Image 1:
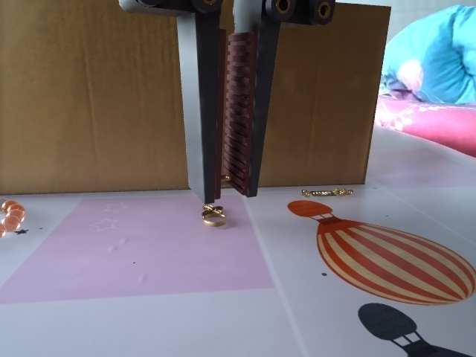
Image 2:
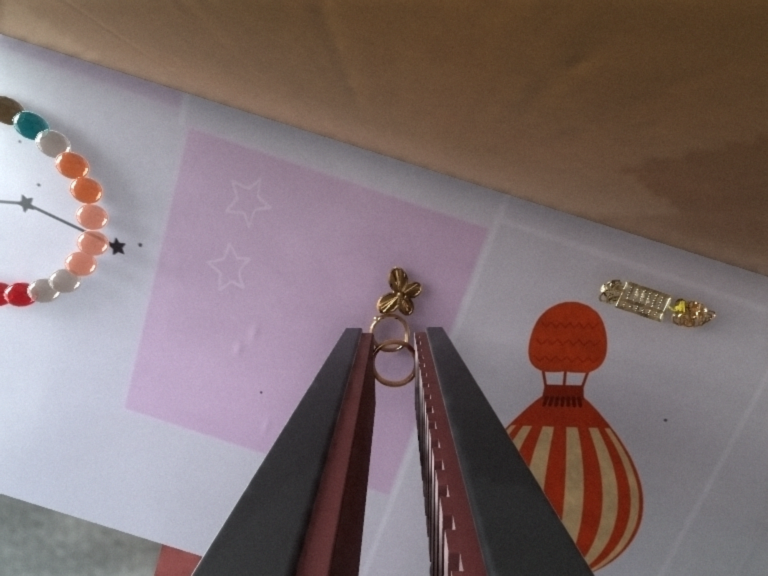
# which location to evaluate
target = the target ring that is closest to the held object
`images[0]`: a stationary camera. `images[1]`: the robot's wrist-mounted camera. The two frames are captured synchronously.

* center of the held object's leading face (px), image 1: (220, 182)
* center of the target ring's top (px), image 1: (214, 217)
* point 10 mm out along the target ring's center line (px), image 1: (214, 199)
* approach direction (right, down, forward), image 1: [-0.02, 0.95, 0.30]
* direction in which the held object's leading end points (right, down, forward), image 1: [-0.02, 0.95, 0.30]
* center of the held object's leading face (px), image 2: (395, 361)
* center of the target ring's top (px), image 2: (388, 333)
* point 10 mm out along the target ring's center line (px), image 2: (387, 343)
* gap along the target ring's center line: 19 mm
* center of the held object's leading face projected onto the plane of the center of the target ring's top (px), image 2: (395, 339)
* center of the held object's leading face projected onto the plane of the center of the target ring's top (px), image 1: (220, 218)

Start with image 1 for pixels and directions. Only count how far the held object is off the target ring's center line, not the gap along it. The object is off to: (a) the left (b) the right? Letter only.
b

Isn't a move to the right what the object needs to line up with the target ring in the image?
No

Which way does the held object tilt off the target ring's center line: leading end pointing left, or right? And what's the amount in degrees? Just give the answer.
0°

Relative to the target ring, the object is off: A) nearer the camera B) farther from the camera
A
